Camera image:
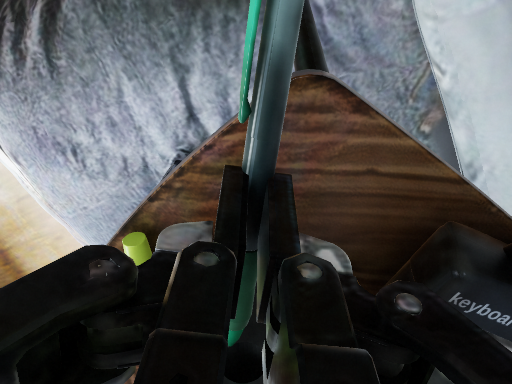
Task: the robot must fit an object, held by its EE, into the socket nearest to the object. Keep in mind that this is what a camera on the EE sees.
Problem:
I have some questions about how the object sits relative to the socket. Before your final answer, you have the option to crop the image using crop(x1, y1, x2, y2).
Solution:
crop(150, 244, 290, 384)
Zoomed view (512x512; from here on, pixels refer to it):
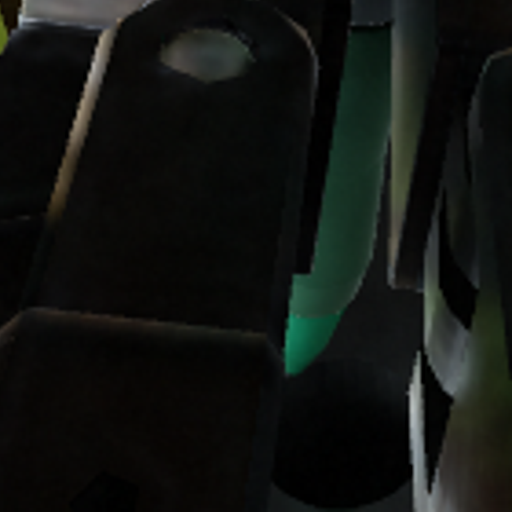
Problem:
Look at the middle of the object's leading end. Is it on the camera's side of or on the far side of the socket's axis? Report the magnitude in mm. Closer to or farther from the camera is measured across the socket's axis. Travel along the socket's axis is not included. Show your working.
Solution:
Leading end at (293, 367), socket at (341, 430)
Gap along the axis ≈ 2.4 mm
Pushed straight in, it lands at (294, 383)
Its miss has a component of 51.6 px away from the camera
Scale that way ≈ 8.72 px/mm
Offset = 51.6 / 8.72 = 5.9 mm
=> Far side, 5.9 mm
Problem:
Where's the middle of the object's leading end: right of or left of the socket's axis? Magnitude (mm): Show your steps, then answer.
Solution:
Leading end at (293, 367), socket at (341, 430)
Gap along the axis ≈ 2.4 mm
Pushed straight in, it lands at (294, 383)
Its miss has a component of 44.0 px left
Scale that way ≈ 10.38 px/mm
Offset = 44.0 / 10.38 = 4.2 mm
=> Left, 4.2 mm
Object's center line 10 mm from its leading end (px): (304, 295)
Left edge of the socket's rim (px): (253, 438)
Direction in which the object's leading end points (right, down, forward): [-0.14, 0.85, 0.51]
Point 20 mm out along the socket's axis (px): (333, 287)
